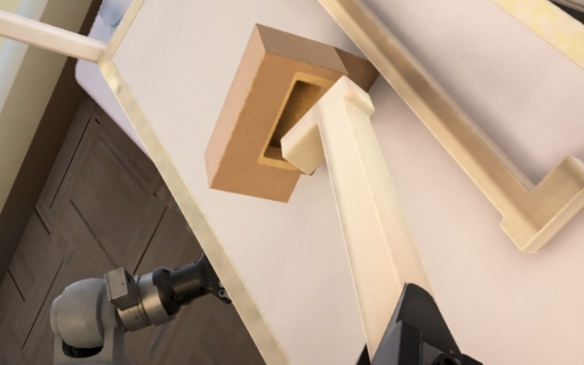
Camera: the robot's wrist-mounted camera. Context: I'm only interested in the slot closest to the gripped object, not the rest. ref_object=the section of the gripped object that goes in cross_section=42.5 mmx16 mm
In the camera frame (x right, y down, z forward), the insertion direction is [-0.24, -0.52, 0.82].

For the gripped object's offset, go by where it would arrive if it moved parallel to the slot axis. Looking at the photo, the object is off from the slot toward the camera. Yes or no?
Yes

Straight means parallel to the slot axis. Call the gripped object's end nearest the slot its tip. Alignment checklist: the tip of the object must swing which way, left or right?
left

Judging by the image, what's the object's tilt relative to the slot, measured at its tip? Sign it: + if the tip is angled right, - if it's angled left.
5°

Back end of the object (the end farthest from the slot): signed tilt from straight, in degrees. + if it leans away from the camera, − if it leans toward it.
-7°

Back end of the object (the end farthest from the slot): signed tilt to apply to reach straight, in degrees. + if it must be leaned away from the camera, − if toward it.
7°

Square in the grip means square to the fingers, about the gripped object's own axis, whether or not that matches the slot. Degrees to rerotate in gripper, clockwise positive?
-15°

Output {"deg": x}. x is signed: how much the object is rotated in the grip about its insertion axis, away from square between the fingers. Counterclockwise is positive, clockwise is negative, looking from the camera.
{"deg": -15}

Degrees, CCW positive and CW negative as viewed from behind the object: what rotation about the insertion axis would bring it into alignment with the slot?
20°

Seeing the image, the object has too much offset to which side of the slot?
The right

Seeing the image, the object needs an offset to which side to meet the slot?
The left

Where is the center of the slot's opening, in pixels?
(296, 123)

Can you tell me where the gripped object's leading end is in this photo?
(324, 117)

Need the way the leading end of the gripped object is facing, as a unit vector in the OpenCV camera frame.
[-0.12, -0.46, 0.88]

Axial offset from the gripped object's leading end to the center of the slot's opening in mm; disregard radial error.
19.3 mm

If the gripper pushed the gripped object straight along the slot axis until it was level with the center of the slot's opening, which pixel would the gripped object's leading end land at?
(314, 95)

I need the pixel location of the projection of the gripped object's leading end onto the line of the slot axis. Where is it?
(304, 145)

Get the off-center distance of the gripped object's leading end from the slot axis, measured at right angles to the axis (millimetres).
16.8 mm
